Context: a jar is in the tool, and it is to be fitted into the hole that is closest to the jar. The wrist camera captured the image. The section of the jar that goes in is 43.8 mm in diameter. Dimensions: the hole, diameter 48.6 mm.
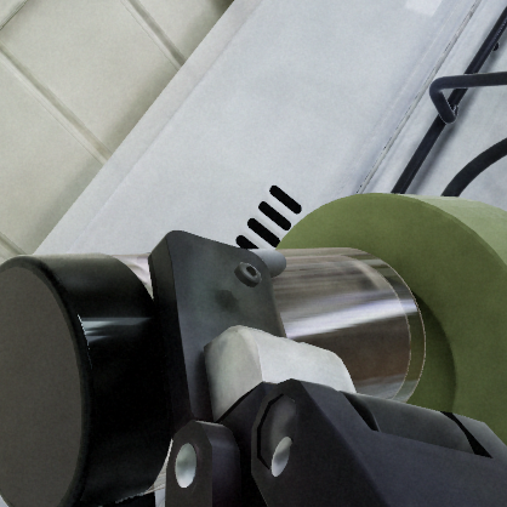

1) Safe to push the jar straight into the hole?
Not yet. Move the jar 0.0088 m toward the bottom of the picture and 0.0048 m further from the camera. Then push it straight in.
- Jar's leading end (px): (351, 333)
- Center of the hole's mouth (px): (369, 364)
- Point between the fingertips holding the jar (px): (147, 322)
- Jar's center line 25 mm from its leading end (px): (285, 344)
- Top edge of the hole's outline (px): (348, 275)
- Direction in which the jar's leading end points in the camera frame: [0.77, 0.01, 0.64]
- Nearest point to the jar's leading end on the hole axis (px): (344, 370)
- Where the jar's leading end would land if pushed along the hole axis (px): (376, 329)
